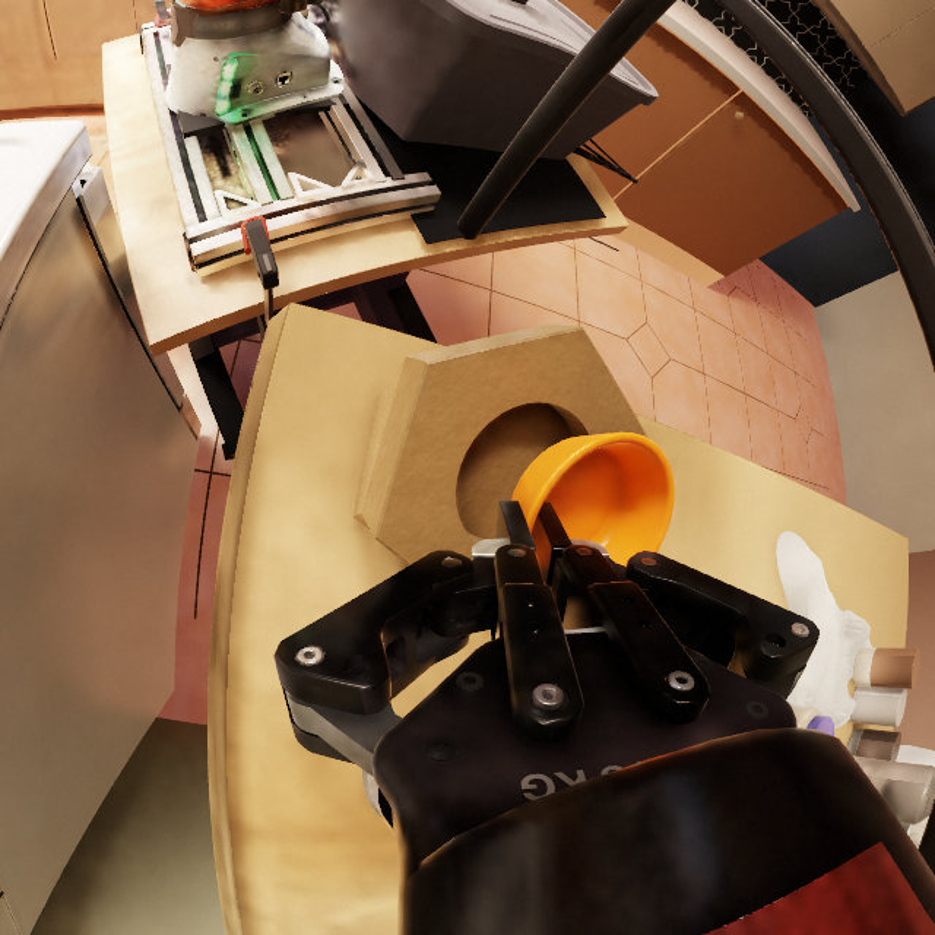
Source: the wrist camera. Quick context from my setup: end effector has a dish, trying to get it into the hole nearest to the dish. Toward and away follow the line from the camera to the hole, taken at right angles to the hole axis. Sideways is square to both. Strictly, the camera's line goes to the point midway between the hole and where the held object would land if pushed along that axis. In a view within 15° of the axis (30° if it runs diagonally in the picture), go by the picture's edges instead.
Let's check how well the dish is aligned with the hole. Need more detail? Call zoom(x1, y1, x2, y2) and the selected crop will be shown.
zoom(400, 360, 700, 660)
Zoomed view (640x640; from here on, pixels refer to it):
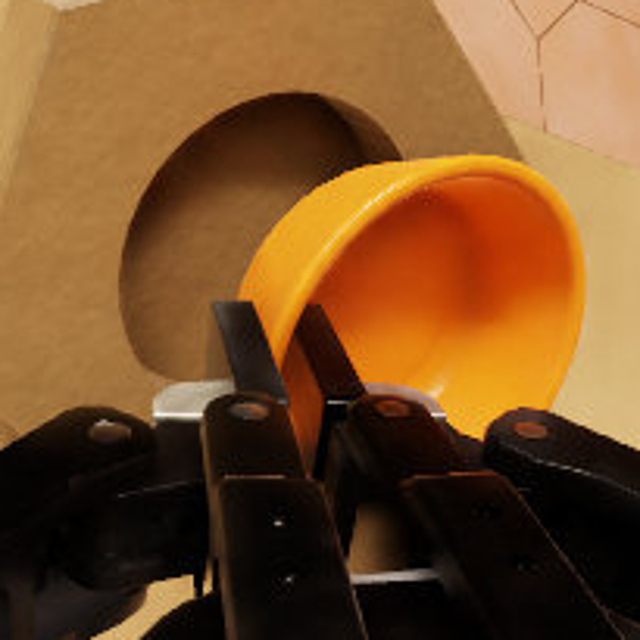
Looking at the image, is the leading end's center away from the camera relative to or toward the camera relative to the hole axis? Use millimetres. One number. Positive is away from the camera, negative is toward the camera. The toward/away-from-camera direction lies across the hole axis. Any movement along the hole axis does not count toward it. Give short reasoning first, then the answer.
Leading end at (357, 306), hole at (279, 262)
Gap along the axis ≈ 18.1 mm
Pushed straight in, it lands at (310, 276)
Its miss has a component of 33.3 px away from the camera
Scale that way ≈ 3.65 px/mm
Offset = 33.3 / 3.65 = 9.1 mm
=> 9.1
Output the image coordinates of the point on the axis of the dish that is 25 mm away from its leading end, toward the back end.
(434, 357)
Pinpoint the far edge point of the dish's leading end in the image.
(439, 358)
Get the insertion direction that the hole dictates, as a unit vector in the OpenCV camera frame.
[-0.40, -0.30, 0.87]
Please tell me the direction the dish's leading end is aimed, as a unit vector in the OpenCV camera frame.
[-0.40, -0.32, 0.86]
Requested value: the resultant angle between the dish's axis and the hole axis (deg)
1°
